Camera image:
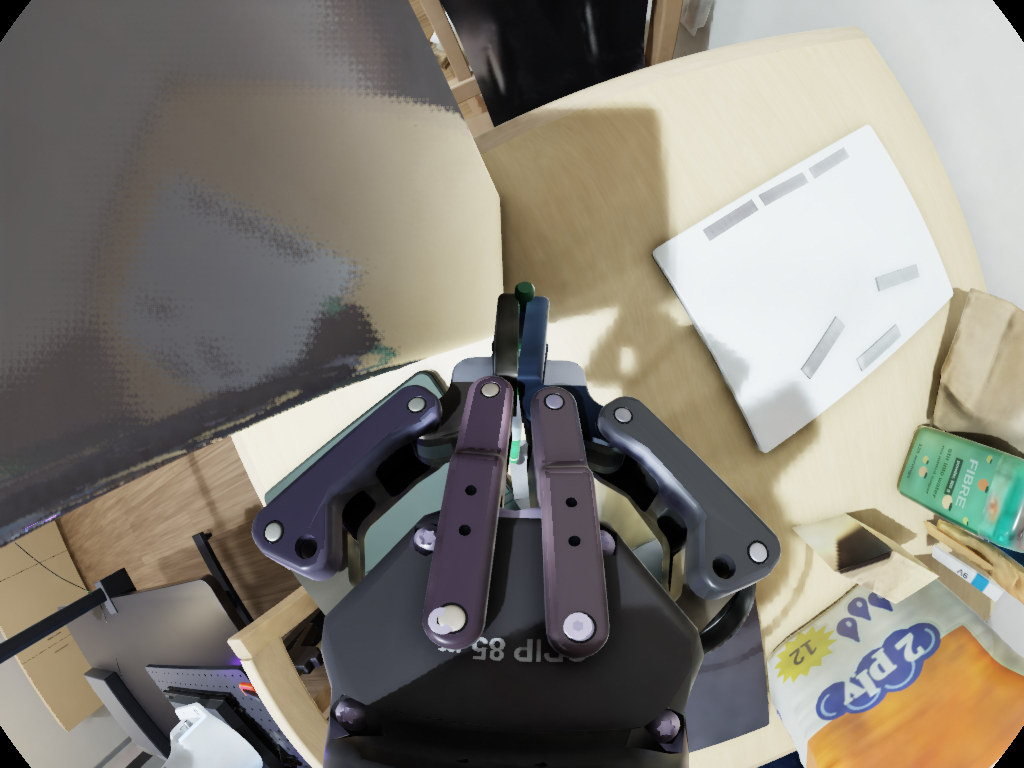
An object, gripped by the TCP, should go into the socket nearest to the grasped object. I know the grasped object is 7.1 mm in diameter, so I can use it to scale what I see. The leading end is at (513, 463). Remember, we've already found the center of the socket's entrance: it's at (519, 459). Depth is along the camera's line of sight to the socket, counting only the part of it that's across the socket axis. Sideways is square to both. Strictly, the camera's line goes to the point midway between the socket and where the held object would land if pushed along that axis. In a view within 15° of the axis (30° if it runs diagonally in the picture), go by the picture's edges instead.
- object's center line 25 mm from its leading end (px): (513, 452)
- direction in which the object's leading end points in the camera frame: [-0.02, 0.47, 0.88]
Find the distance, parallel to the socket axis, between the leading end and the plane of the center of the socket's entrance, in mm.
Hard to tell from this far: roughly 0 to 15 mm. A closer look would settle it.
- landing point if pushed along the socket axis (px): (513, 464)
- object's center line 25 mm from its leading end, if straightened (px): (508, 454)
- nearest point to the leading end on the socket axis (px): (518, 458)
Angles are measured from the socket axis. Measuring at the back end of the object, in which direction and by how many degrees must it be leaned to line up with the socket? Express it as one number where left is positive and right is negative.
+8°
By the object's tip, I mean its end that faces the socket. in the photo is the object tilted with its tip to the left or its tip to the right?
left
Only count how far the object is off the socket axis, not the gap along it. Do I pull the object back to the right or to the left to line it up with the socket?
right
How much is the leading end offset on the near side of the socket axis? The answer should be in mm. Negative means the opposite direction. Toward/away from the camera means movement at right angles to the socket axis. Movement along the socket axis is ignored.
+2.2
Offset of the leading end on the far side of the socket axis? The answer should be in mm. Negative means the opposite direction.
-2.2
